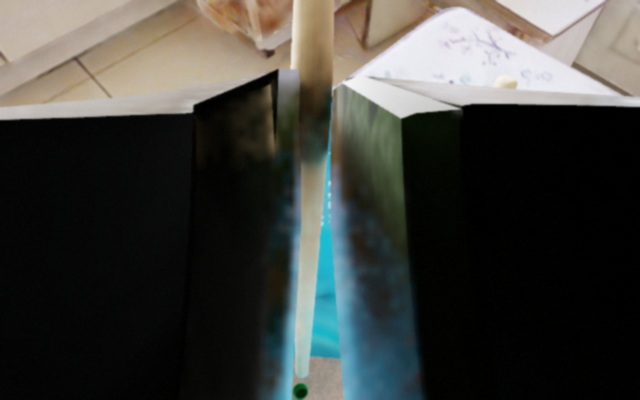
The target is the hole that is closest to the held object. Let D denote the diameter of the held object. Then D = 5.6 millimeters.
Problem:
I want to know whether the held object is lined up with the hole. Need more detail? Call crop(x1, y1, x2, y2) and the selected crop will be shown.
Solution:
crop(260, 300, 360, 400)
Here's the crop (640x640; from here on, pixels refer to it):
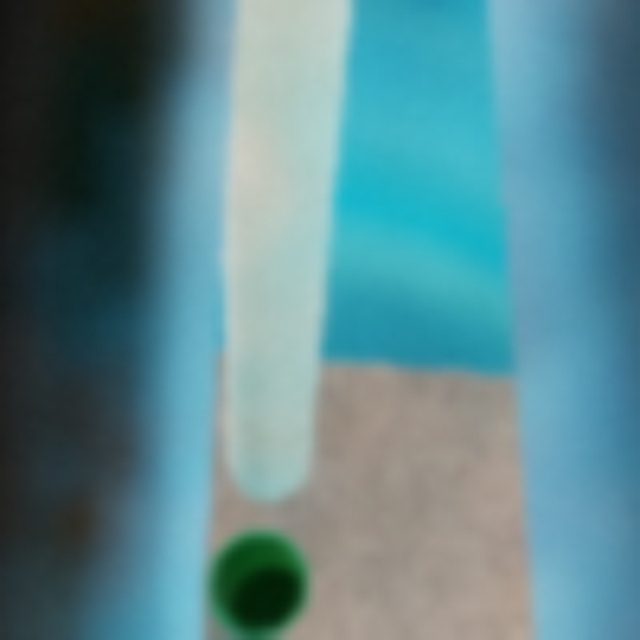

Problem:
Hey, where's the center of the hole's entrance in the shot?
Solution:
[258, 583]

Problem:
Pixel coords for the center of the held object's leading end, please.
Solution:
[269, 461]

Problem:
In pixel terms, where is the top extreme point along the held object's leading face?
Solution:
[269, 418]

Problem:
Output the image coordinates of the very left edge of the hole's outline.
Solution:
[213, 583]

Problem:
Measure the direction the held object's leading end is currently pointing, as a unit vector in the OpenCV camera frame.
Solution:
[-0.04, 0.52, 0.85]

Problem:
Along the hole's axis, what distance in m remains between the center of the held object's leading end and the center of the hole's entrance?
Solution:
Can't tell exactly from nearly end-on: probably 0.0160 to 0.0420 m. A look from the side would settle it.

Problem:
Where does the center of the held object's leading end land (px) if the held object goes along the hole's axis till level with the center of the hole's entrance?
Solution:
[294, 531]

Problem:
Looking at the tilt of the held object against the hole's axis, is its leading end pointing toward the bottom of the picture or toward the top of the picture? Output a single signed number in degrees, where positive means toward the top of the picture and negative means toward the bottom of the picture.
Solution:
-1

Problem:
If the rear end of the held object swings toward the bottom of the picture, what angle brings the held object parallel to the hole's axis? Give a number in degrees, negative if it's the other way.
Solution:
1

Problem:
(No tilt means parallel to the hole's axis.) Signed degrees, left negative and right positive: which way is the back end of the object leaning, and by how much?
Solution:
+4°

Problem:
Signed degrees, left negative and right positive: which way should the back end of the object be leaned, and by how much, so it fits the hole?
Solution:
-4°

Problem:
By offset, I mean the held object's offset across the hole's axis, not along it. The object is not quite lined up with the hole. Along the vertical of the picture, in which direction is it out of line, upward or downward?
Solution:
Upward

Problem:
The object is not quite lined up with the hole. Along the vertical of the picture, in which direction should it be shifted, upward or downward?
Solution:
Downward

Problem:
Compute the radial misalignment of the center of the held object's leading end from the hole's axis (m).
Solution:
0.0046
